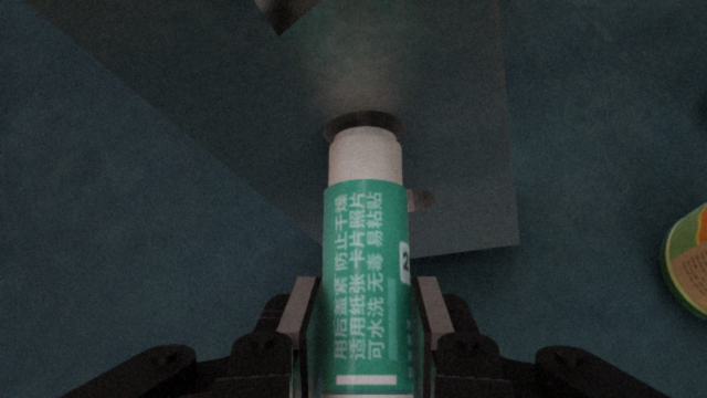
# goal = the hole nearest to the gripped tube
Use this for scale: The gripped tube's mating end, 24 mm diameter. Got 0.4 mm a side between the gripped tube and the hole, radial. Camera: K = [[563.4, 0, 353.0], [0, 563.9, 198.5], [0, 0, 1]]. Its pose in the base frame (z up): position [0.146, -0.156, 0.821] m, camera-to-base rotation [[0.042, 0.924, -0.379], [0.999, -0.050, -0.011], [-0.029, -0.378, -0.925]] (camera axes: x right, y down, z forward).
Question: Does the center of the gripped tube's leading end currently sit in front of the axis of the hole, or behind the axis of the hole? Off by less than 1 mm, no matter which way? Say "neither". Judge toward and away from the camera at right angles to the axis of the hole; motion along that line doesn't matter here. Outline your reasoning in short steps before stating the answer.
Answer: Leading end at (365, 139), hole at (364, 132)
Gap along the axis ≈ 3.9 mm
Pushed straight in, it lands at (364, 128)
Its miss has a component of 3.8 px toward the viewer
Scale that way ≈ 1.62 px/mm
Offset = 3.8 / 1.62 = 2.3 mm
So: In front
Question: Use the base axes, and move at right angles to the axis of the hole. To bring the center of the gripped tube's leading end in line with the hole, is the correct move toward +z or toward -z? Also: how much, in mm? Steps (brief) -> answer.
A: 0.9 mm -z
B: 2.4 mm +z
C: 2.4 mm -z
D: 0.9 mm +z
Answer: Move to the right ≈ -0.1 mm, along [-0.01, 1.00, 0.02]
Move away from the viewer ≈ 2.4 mm, along [0.00, 0.02, -1.00]
z: -0.1 × 0.02 + 2.4 × -1.0 = -2.4 mm
So: C
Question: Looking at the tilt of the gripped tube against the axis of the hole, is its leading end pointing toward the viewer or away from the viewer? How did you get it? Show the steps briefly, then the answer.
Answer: If it were straight, the gripped tube would be seen about 62° from end-on
It's seen about 65° from end-on
Its tail end leans 65 - 62 = 3° away from the viewer, so its leading end points toward the viewer
So: Toward
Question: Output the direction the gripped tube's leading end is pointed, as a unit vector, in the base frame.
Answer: [-1.00, 0.04, 0.06]
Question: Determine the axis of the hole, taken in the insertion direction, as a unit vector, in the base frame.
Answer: [-1.00, -0.01, 0.00]
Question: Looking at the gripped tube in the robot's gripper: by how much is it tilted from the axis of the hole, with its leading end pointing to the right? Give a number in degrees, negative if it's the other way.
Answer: 3
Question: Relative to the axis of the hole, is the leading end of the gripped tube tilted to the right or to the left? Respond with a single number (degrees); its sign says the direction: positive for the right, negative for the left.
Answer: 3
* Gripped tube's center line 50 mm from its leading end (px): (366, 309)
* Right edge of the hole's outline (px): (405, 129)
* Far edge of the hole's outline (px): (365, 150)
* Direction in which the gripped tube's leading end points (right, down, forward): [0.00, -0.95, 0.32]
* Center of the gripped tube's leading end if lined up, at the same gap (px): (365, 143)
